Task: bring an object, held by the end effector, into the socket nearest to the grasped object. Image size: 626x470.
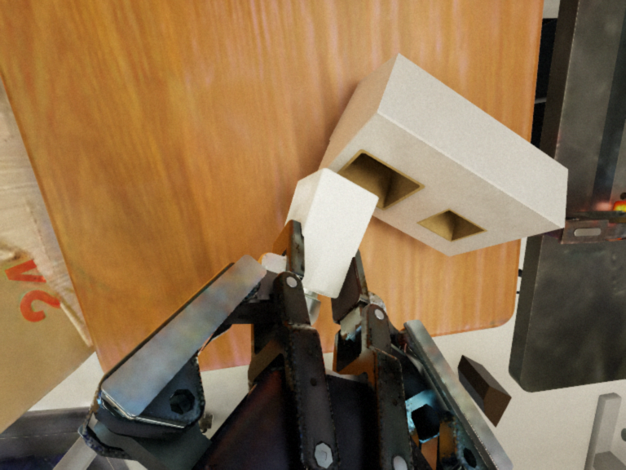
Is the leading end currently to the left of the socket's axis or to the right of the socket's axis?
Left

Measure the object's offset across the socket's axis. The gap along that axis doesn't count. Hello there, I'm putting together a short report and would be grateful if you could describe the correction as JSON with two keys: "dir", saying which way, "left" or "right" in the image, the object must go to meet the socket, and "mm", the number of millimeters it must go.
{"dir": "right", "mm": 18.4}

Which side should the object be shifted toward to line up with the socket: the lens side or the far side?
the lens side

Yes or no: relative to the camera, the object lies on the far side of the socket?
Yes

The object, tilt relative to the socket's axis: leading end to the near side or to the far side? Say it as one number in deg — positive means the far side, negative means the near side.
-10

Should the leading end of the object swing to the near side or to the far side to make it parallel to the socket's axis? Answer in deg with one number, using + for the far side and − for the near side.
10

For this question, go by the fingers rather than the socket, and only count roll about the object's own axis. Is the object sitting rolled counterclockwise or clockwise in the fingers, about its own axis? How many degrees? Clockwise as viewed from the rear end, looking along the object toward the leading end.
Clockwise, 2°

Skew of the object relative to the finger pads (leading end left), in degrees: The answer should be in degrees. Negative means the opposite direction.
0

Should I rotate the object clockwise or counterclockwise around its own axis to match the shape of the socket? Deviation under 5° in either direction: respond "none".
Counterclockwise

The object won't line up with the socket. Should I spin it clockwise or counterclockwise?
Spin it 8° counterclockwise.
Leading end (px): (337, 188)
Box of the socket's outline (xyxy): [332, 151, 421, 208]
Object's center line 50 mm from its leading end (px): (306, 273)
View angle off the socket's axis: 56°
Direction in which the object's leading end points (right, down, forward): [0.33, -0.92, 0.19]
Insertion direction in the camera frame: [0.34, -0.87, 0.37]
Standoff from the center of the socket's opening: 9.3 mm
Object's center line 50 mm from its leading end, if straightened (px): (305, 270)
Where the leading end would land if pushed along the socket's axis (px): (342, 174)
